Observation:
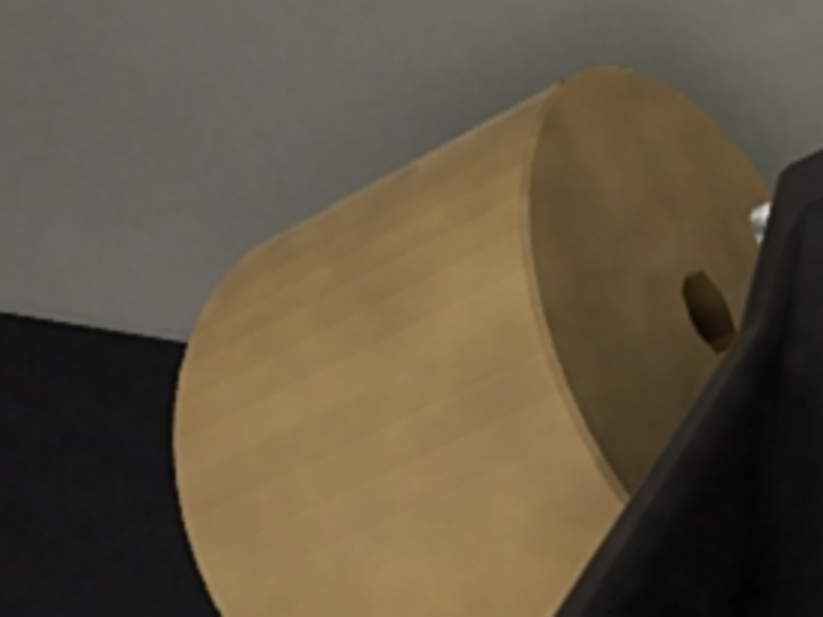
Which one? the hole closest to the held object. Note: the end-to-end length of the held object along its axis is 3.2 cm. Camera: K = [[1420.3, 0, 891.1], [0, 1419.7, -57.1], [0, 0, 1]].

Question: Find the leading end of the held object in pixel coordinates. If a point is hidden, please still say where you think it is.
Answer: [758, 229]

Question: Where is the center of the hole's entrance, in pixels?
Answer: [709, 311]

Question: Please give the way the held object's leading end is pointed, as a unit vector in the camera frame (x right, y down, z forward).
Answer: [-0.87, 0.44, 0.23]

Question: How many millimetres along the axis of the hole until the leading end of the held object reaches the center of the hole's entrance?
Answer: 7.5 mm

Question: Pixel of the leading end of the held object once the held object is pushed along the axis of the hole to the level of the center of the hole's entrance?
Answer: [696, 259]

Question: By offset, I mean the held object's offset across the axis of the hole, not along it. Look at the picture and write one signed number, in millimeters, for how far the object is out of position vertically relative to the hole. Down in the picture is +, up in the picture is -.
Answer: -5.1 mm

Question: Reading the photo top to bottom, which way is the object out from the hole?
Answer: Toward the top

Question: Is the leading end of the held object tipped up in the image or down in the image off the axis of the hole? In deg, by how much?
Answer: 1 degree up
